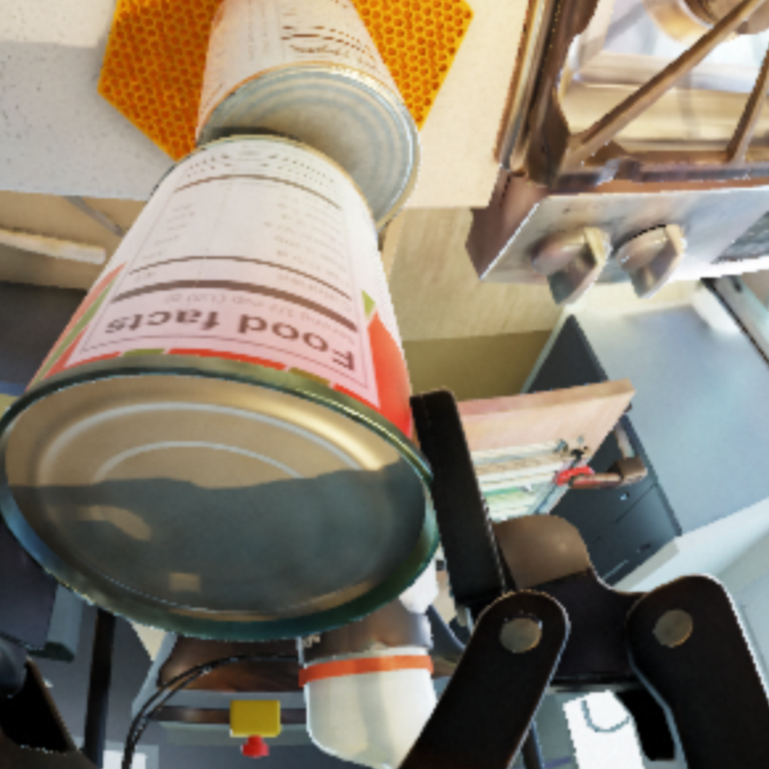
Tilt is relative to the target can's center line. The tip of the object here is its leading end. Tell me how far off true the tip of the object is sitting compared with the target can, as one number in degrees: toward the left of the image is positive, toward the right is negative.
-4°
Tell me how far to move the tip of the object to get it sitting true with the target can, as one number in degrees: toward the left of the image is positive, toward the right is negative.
4°
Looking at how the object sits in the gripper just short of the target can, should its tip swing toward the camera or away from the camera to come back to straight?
Its tip should swing 15° toward the camera.
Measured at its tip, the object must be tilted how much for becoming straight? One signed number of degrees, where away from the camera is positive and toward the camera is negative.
-15°
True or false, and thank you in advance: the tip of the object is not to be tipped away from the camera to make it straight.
True
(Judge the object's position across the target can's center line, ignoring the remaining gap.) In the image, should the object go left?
No
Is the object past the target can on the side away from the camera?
Yes
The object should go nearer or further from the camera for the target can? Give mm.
Nearer, 18.9 mm.
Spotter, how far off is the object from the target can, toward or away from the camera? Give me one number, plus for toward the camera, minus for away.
-18.9 mm
